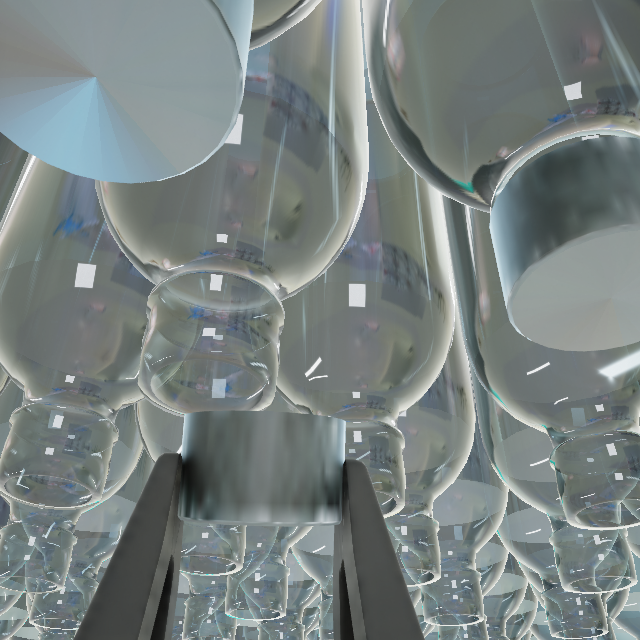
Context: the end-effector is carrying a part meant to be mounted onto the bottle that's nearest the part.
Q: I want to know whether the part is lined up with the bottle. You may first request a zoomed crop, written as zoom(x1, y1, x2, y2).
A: zoom(130, 240, 520, 630)
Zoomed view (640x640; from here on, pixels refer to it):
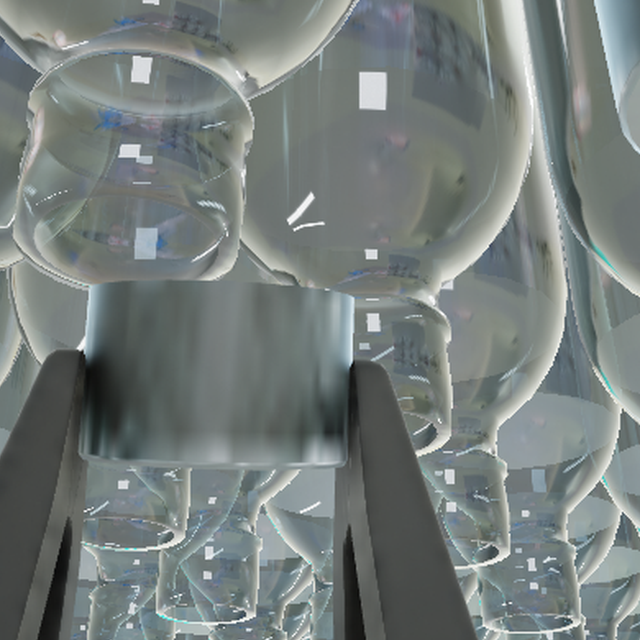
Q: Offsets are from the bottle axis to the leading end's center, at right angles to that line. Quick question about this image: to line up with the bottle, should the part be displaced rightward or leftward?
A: It should be displaced leftward.
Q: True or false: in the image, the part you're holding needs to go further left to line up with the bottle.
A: True
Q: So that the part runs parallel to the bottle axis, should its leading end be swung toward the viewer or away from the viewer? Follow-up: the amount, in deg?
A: away, 22 degrees
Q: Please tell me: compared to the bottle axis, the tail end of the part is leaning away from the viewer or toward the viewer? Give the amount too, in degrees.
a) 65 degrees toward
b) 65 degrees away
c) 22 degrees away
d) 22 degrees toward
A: c
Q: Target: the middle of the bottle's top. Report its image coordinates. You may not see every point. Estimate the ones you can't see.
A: (126, 246)
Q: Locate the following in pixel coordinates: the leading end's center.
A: (222, 294)
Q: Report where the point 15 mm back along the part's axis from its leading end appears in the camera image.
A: (215, 440)
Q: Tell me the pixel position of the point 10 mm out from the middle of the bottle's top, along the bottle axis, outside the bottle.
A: (116, 330)
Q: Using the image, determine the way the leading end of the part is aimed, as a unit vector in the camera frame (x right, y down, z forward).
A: [0.03, -0.97, 0.24]
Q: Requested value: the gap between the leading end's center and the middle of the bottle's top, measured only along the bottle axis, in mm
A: 5.5 mm
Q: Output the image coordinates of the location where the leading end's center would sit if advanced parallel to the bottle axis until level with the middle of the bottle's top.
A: (225, 250)
